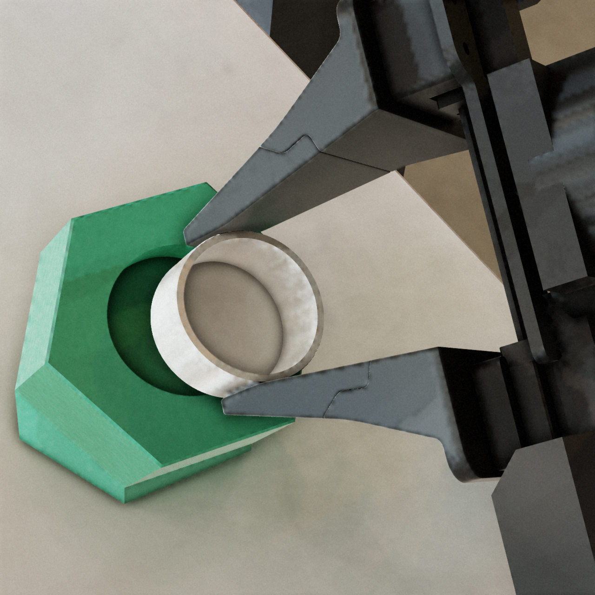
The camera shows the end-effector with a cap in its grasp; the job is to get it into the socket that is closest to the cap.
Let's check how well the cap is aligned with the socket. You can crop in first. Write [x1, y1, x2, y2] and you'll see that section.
[0, 130, 370, 500]
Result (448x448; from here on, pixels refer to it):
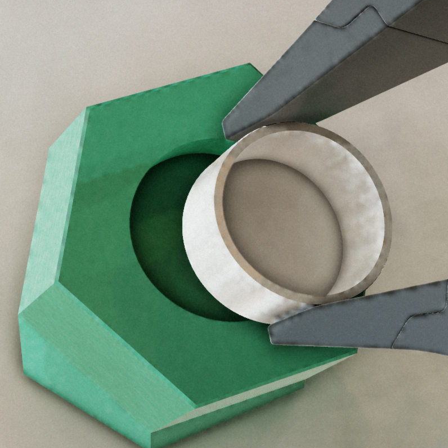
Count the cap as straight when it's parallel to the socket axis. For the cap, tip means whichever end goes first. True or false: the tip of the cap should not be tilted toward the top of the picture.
False
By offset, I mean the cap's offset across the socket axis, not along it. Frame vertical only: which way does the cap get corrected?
Toward the top
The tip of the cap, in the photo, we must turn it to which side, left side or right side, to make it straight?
right
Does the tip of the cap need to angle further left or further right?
Further right
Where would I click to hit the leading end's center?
(264, 240)
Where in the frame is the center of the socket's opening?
(224, 230)
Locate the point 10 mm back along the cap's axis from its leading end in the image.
(285, 226)
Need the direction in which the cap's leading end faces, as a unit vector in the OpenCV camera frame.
[-0.46, 0.29, 0.84]
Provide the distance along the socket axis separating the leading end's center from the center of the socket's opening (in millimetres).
9.4
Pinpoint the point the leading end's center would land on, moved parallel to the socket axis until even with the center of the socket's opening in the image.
(249, 250)
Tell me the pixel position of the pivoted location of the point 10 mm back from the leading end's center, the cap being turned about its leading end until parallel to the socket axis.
(280, 228)
